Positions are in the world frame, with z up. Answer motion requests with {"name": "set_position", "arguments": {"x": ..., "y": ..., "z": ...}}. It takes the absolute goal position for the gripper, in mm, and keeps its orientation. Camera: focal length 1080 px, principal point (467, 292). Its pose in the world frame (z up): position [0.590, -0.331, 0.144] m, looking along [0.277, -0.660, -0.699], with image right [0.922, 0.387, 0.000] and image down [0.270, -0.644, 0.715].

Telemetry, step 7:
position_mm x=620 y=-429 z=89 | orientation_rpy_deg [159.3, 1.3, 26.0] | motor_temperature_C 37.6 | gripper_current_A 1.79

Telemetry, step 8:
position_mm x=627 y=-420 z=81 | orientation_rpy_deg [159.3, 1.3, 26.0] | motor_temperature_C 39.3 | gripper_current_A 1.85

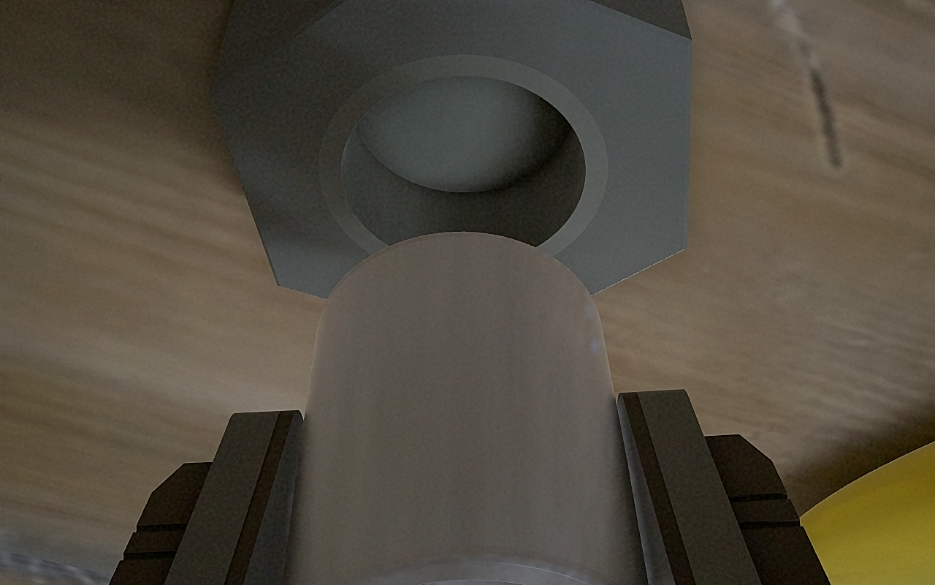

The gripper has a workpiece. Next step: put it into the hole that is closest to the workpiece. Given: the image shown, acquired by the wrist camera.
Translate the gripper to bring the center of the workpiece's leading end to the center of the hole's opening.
{"name": "set_position", "arguments": {"x": 629, "y": -423, "z": 46}}
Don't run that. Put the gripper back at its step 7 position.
{"name": "set_position", "arguments": {"x": 620, "y": -429, "z": 89}}
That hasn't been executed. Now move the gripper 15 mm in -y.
{"name": "set_position", "arguments": {"x": 627, "y": -435, "z": 81}}
